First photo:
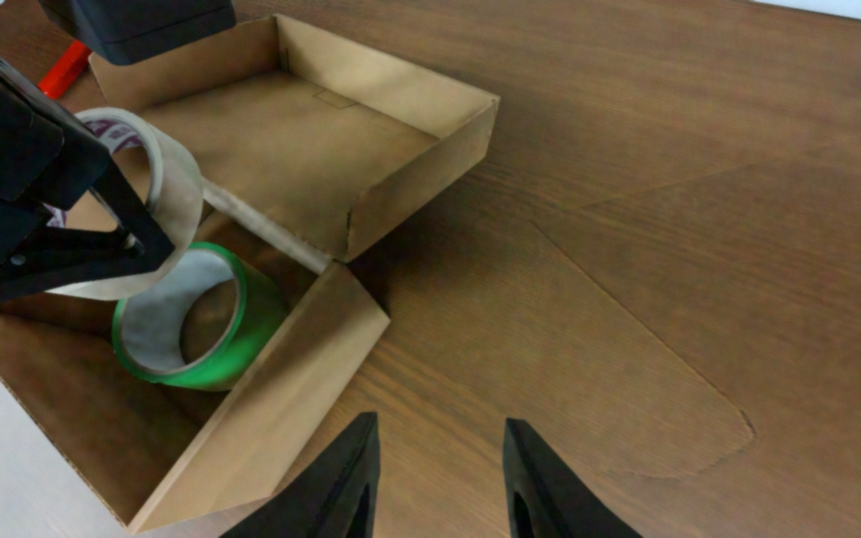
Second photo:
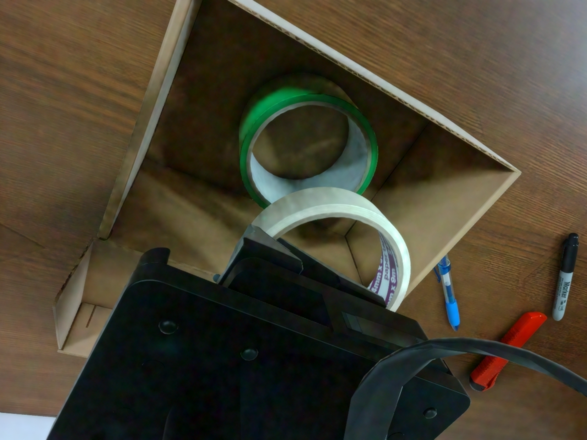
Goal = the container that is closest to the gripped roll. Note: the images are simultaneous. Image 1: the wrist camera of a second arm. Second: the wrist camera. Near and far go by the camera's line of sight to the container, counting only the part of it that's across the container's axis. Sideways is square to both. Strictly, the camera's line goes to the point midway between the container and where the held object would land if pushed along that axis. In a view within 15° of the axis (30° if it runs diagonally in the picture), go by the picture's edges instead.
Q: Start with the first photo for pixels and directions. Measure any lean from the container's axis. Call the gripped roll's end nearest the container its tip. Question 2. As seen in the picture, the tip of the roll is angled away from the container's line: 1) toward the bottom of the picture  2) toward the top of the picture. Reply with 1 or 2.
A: 2
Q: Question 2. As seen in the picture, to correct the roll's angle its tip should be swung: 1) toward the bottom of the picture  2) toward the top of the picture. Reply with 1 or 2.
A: 1
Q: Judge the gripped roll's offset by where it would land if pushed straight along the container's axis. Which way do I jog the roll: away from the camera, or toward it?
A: toward
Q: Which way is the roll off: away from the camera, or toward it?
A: away
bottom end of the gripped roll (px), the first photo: (126, 213)
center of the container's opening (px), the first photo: (119, 278)
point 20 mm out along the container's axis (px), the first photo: (81, 263)
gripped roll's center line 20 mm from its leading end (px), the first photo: (87, 198)
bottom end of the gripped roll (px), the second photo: (317, 261)
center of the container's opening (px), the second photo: (314, 205)
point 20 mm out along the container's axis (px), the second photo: (321, 226)
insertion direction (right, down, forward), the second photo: [-0.13, -0.56, 0.82]
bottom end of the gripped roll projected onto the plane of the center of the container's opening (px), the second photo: (314, 251)
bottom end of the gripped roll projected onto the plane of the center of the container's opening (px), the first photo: (140, 221)
